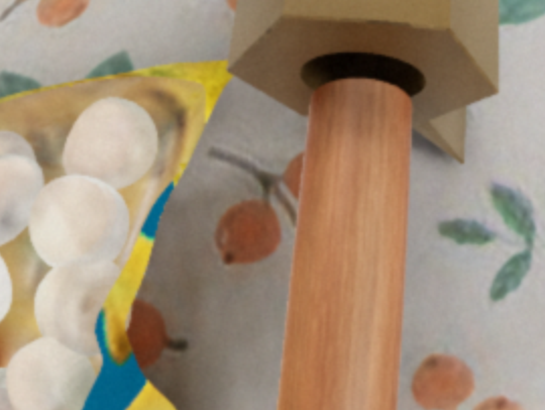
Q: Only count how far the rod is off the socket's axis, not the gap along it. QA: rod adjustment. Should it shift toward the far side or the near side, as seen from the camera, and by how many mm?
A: Near side, 5.4 mm
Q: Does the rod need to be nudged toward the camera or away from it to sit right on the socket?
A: Toward it
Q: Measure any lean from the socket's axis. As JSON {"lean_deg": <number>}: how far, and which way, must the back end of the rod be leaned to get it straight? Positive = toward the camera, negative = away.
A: {"lean_deg": -7}
